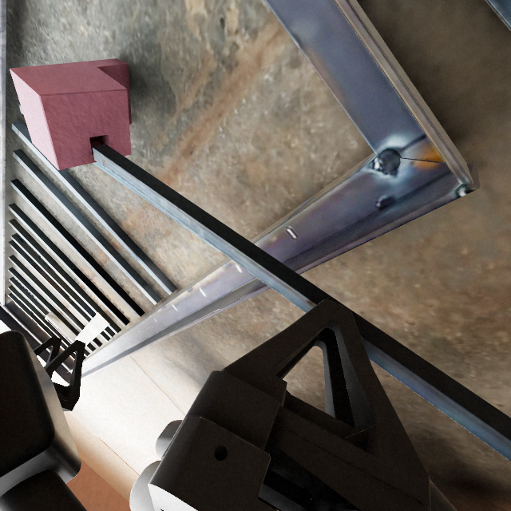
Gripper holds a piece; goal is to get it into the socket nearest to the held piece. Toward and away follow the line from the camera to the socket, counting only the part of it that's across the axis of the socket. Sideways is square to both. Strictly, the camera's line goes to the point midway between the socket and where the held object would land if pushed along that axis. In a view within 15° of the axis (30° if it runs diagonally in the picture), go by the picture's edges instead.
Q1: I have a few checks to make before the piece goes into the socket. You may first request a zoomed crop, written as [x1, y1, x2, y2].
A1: [60, 100, 160, 200]
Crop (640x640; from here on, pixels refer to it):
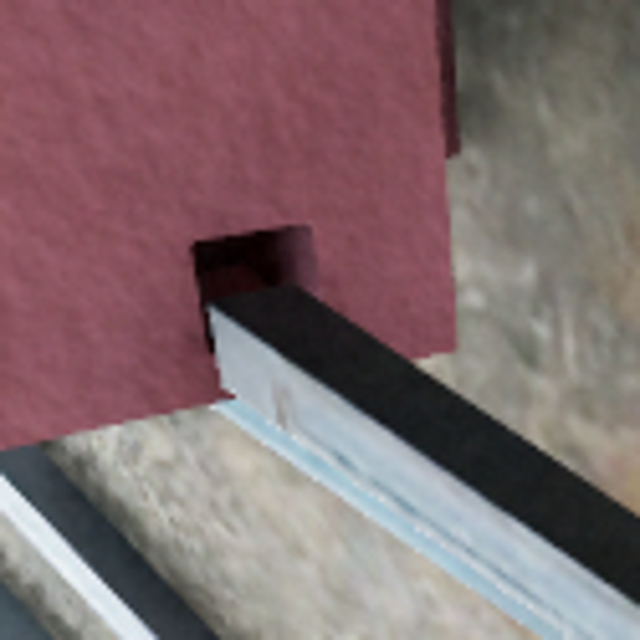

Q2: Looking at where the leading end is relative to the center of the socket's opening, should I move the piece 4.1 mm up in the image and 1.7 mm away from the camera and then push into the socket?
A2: No. Tilt the piece's rear end 5 degrees down in the image, pivoting on its leading end. Then make that move, and slide it straight in.

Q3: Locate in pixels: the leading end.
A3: (257, 334)

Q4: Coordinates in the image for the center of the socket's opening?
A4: (260, 290)

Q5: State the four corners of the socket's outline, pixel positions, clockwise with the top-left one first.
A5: (189, 242), (312, 222), (325, 334), (208, 358)

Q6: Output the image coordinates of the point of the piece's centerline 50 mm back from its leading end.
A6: (527, 522)

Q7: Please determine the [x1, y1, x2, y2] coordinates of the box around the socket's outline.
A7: [189, 222, 325, 358]

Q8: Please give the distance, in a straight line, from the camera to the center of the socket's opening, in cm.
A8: 27.2 cm

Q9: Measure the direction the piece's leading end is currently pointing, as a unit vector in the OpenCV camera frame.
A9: [-0.77, -0.53, 0.35]

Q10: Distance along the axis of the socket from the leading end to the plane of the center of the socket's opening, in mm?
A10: 7.1 mm

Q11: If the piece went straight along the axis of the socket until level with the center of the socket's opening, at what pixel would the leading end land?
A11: (226, 305)
